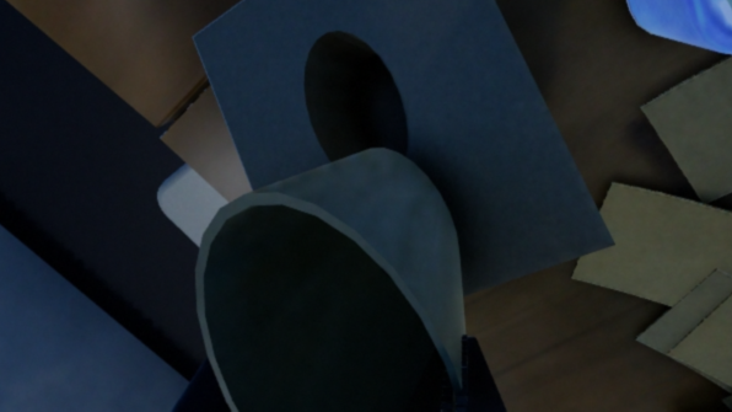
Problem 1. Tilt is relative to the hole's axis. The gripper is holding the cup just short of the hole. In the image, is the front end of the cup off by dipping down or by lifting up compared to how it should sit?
up

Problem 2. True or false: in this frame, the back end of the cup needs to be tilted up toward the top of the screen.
True

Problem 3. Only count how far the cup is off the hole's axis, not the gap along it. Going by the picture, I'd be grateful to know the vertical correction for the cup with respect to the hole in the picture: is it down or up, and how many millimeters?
Up, 28.0 mm

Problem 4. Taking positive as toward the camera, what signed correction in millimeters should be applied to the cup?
-10.9 mm

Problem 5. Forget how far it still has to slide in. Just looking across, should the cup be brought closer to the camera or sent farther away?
farther away

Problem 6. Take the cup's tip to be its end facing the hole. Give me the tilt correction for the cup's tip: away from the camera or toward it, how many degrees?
Toward the camera, 9°

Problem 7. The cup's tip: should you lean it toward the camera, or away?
toward

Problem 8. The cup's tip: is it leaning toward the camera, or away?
away
